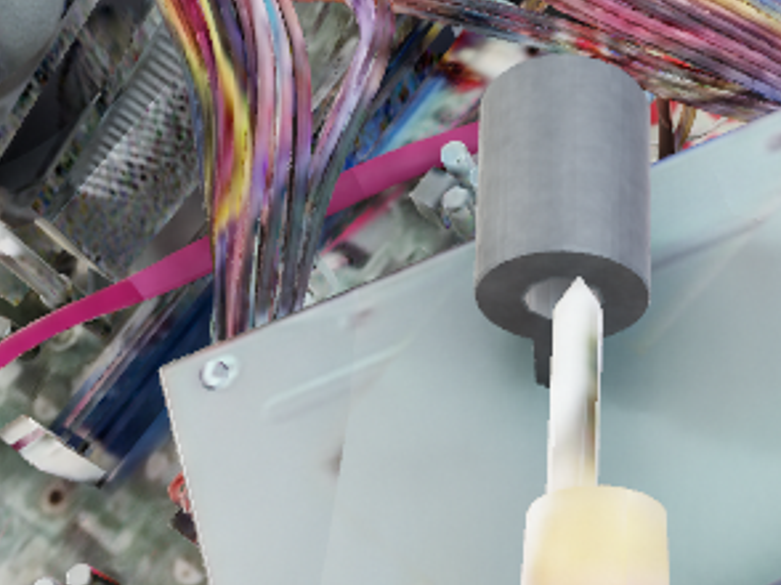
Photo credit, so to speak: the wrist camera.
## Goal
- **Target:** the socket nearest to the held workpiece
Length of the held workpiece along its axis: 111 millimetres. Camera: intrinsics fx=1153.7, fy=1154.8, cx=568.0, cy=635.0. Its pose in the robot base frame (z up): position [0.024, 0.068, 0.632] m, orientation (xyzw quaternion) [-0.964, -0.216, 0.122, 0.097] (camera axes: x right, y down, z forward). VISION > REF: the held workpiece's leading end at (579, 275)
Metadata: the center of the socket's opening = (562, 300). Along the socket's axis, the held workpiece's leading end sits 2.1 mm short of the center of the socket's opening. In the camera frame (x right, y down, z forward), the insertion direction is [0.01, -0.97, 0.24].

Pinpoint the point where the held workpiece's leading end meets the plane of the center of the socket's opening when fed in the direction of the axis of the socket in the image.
(579, 259)

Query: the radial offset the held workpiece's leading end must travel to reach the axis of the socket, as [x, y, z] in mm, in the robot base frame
[-3.4, -1.7, -8.6]

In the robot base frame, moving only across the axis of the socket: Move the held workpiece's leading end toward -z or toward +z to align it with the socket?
-z

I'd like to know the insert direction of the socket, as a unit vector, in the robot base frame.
[-0.44, 0.90, 0.00]

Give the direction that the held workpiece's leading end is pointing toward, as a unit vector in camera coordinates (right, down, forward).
[0.03, -0.94, 0.34]

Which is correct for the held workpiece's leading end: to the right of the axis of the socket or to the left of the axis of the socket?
Right

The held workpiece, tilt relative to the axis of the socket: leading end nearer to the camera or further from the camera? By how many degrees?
5.6° further

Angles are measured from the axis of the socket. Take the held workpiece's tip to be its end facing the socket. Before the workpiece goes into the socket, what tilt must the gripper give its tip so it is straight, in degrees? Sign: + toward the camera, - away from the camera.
+5.6°

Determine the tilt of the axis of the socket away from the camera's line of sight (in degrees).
59.8

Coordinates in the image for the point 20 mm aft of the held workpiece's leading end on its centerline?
(574, 425)

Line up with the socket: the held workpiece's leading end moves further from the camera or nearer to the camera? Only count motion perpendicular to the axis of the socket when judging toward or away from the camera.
Further

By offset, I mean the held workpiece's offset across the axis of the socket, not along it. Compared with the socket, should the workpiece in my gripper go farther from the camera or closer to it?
It should go farther from the camera.
